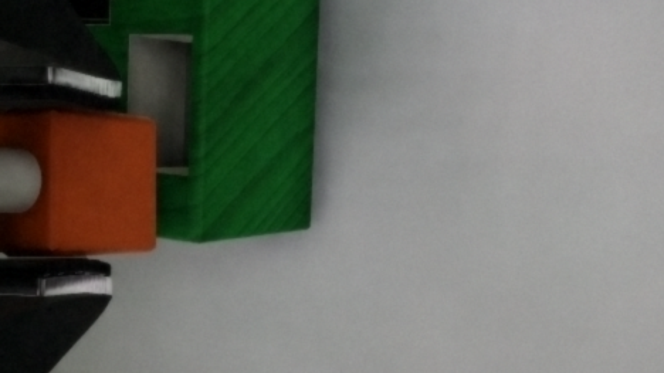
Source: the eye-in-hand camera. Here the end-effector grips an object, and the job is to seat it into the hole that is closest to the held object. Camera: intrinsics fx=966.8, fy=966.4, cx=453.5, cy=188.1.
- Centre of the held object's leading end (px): [134, 186]
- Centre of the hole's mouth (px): [155, 103]
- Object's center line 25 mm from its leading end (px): [15, 180]
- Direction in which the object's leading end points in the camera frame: [0.45, 0.03, 0.89]
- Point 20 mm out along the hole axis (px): [67, 99]
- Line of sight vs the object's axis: 45°
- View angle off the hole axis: 45°
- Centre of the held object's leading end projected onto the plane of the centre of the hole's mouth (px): [169, 184]

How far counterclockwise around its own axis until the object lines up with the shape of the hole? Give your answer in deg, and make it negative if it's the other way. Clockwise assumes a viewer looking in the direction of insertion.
-7

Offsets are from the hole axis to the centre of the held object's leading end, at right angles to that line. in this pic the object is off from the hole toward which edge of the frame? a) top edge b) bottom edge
b

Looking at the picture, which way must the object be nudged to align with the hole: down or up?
Up

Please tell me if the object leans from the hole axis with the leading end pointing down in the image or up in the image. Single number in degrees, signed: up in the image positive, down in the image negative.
-4

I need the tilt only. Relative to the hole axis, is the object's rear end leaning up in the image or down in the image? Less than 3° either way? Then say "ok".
Up

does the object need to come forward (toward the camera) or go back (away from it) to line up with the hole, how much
back, 3.3 mm

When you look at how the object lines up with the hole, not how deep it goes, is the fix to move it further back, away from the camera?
Yes

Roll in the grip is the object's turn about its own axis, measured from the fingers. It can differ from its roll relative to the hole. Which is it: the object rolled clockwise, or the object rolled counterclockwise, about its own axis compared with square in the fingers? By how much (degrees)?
Counterclockwise, 3°

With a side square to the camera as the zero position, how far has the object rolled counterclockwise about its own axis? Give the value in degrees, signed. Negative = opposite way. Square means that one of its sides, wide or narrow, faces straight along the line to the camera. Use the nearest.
4
